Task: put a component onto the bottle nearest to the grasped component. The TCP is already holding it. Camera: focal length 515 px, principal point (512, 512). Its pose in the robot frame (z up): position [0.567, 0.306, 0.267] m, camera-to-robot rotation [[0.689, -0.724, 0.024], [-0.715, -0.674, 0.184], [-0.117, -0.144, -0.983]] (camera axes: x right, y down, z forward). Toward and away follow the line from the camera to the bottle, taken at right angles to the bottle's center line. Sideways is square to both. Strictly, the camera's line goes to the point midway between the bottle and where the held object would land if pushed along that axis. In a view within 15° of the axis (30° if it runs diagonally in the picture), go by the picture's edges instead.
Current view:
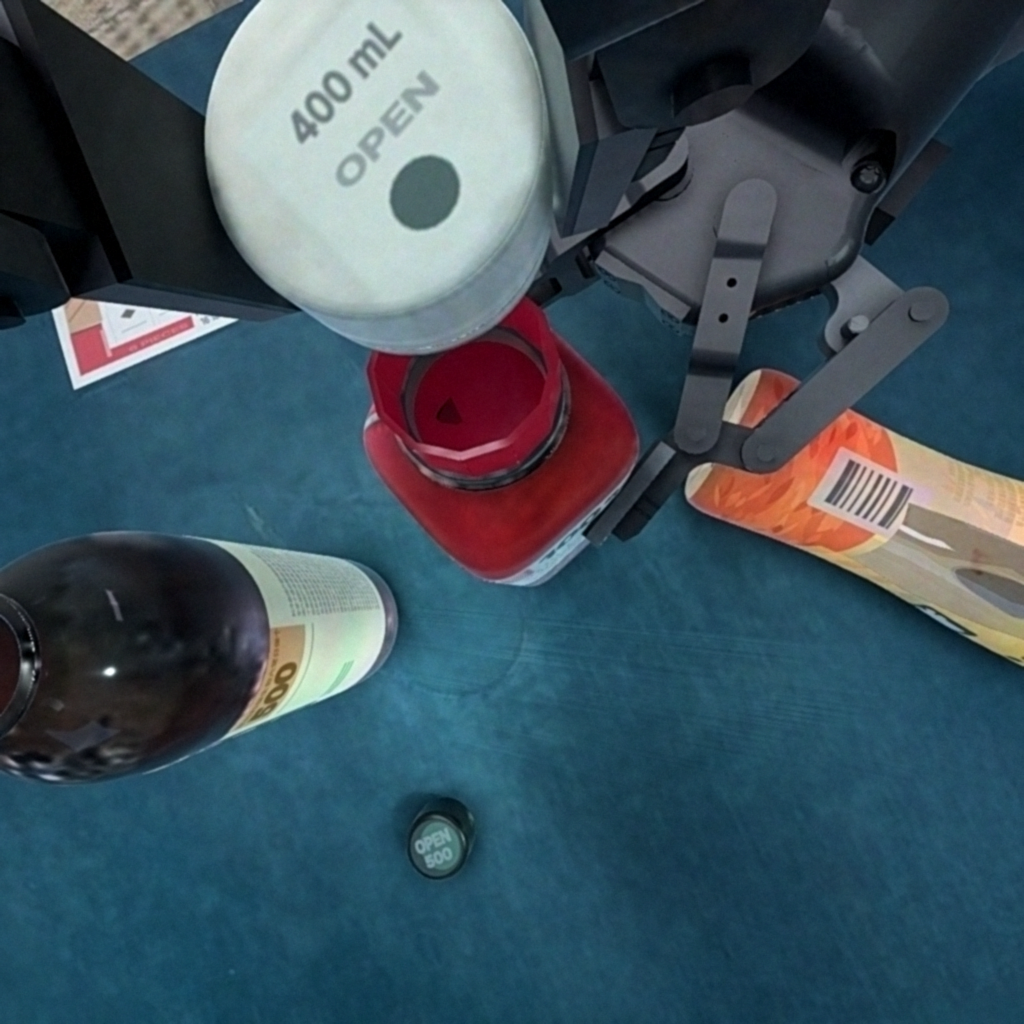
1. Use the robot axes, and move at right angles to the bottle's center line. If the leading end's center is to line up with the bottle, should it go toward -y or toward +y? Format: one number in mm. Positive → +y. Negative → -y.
-11.9

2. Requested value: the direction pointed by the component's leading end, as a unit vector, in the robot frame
[0.15, 0.15, -0.98]

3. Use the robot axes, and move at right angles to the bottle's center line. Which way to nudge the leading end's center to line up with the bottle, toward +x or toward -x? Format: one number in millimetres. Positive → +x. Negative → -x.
-8.3

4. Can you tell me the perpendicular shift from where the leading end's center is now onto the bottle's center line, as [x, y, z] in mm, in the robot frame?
[-8.3, -11.9, 0.0]

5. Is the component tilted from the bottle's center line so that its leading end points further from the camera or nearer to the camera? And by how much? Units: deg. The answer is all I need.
11° further

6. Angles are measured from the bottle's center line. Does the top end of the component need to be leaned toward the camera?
No

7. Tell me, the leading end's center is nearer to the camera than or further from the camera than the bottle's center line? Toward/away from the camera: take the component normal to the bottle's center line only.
further

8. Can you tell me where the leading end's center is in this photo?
(413, 214)

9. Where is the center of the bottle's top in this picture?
(460, 364)

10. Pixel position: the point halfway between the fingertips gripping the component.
(402, 190)

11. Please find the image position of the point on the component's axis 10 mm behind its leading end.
(389, 173)

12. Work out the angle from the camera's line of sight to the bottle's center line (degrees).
27

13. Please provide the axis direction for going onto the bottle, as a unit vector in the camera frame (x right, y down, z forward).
[0.12, 0.14, 0.98]

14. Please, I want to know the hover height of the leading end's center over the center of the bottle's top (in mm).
19.8

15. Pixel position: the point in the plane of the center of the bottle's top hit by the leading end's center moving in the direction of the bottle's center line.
(446, 291)

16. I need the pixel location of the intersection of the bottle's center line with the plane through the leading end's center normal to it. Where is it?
(430, 304)
